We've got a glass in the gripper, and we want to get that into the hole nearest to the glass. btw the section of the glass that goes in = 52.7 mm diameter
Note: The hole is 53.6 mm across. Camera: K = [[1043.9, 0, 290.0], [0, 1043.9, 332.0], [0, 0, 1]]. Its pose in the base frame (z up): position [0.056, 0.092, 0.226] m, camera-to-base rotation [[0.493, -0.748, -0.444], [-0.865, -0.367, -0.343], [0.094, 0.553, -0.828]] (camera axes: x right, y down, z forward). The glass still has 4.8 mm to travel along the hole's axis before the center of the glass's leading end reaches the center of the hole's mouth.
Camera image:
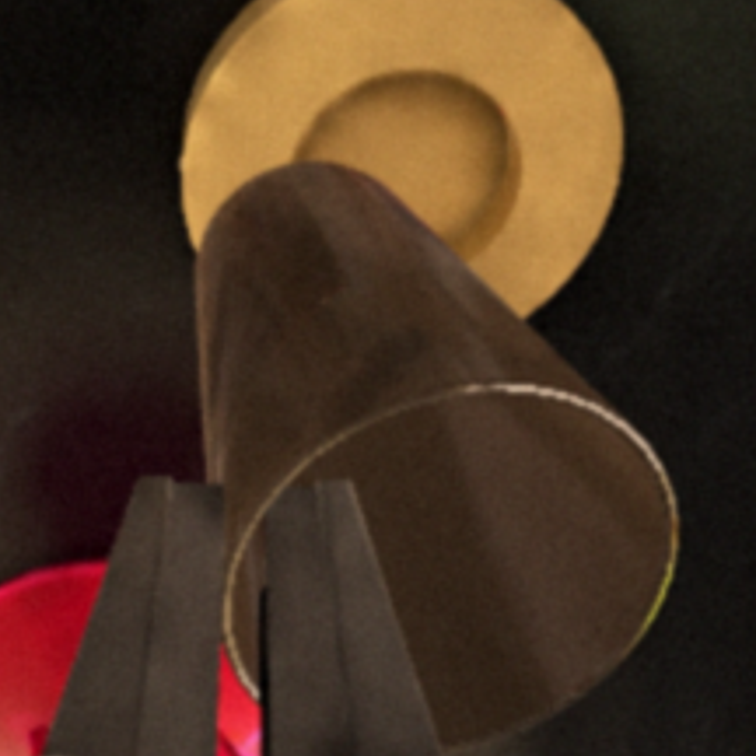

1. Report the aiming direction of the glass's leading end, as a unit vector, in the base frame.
[-0.13, 0.01, -0.99]

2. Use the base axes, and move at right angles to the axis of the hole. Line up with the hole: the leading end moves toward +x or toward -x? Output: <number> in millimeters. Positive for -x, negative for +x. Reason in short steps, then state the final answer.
Move to the right ≈ 26.9 mm, along [0.73, -0.68, 0.00]
Move away from the viewer ≈ -9.6 mm, along [-0.68, -0.73, 0.00]
x: 26.9 × 0.73 + -9.6 × -0.68 = 26.2 mm
So: -26.2

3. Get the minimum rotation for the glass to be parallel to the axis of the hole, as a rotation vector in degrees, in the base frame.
[-1, -8, 0]

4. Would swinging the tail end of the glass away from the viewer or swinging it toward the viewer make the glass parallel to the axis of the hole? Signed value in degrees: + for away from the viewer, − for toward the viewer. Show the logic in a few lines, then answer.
If it were straight, the glass would be seen about 31° from end-on
It's seen about 26° from end-on
Its tail end leans 31 - 26 = 5° toward the viewer, so its leading end points away from the viewer
So: 5

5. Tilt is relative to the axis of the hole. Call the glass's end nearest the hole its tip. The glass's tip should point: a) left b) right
b

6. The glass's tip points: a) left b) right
a

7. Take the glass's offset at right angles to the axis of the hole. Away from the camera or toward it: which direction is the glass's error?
Away from the camera.

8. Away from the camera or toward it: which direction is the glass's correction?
Toward the camera.
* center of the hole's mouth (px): (405, 184)
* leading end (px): (306, 265)
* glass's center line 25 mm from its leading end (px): (327, 313)
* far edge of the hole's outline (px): (431, 280)
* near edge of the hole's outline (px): (375, 75)
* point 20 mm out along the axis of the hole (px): (422, 226)
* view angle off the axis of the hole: 28°
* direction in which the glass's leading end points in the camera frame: [-0.17, -0.45, 0.88]
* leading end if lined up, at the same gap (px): (409, 194)
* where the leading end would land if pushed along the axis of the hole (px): (303, 255)
